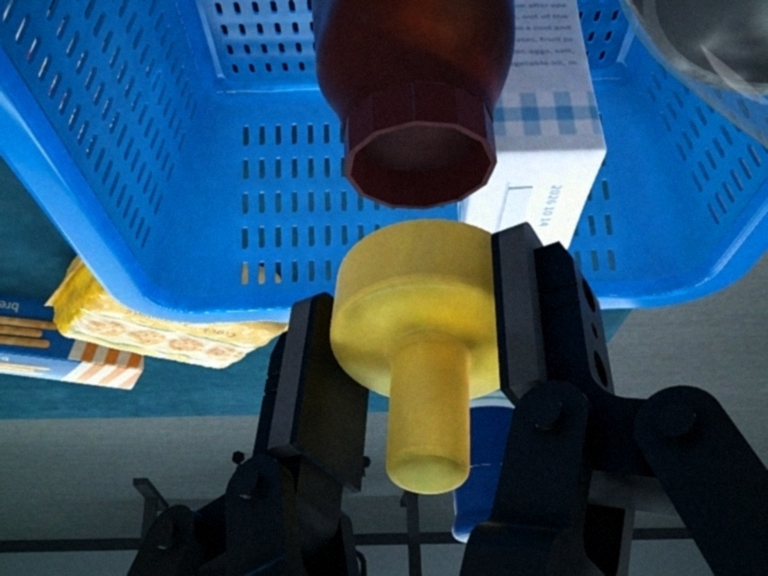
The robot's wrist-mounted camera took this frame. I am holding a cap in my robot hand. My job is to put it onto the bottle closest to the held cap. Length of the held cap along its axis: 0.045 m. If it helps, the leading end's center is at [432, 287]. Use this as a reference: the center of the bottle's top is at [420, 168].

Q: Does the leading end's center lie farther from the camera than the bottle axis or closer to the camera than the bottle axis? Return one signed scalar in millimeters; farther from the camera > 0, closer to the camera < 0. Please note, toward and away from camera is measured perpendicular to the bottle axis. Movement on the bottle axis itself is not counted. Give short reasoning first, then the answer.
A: Leading end at [432, 287], bottle at [420, 168]
Gap along the axis ≈ 29.6 mm
Pushed straight on, it lands at [424, 172]
Its miss has a component of 3.6 px farther from the camera
Scale that way ≈ 2.53 px/mm
Offset = 3.6 / 2.53 = 1.4 mm
Answer: +1.4
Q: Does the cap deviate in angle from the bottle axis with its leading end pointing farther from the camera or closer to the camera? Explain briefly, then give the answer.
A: If it were straight, the cap would be seen about 64° from end-on
It's seen about 48° from end-on
Its tail end leans 64 - 48 = 16° closer to the camera, so its leading end points farther from the camera
Answer: Farther
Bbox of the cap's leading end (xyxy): [337, 217, 528, 346]
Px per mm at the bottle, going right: 4.4
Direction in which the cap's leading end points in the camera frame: [0.06, -0.74, 0.67]
